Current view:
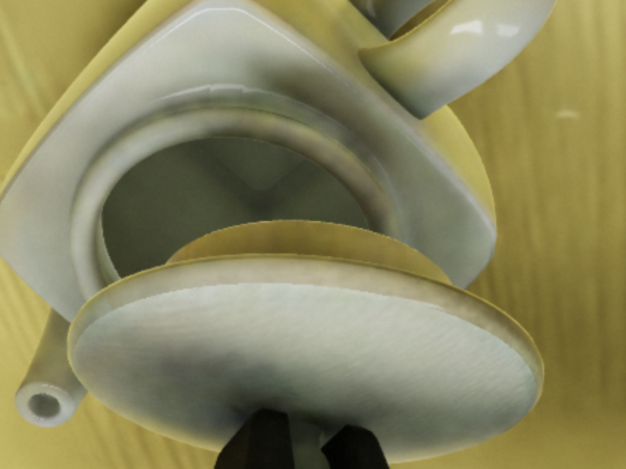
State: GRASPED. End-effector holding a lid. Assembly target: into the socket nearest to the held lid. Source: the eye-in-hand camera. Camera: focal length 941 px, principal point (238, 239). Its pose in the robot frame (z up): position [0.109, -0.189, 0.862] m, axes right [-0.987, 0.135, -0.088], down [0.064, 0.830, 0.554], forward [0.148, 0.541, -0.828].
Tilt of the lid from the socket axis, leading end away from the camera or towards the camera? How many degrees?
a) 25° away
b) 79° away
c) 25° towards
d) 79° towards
c

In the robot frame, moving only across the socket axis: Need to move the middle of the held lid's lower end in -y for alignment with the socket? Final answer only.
No

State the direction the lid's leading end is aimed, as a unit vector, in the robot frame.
[-0.07, -0.42, -0.90]

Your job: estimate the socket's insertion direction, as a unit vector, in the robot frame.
[0.00, 0.00, -1.00]

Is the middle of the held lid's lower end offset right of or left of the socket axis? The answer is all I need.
Right

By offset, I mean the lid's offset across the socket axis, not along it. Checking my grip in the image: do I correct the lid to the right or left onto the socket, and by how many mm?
Left, 10.3 mm

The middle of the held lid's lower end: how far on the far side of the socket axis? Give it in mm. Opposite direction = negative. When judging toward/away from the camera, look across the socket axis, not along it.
-7.2

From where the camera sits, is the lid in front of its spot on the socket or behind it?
in front
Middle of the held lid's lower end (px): (305, 295)
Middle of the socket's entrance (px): (230, 265)
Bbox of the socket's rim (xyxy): [89, 138, 374, 372]
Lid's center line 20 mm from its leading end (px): (294, 450)
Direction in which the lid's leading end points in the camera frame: [0.10, -0.85, 0.51]
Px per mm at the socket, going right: 7.0
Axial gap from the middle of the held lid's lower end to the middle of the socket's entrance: 14.8 mm
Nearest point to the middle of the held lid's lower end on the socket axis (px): (220, 331)
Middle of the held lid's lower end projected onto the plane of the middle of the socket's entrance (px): (308, 231)
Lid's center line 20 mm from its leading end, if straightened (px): (300, 408)
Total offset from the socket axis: 12.6 mm
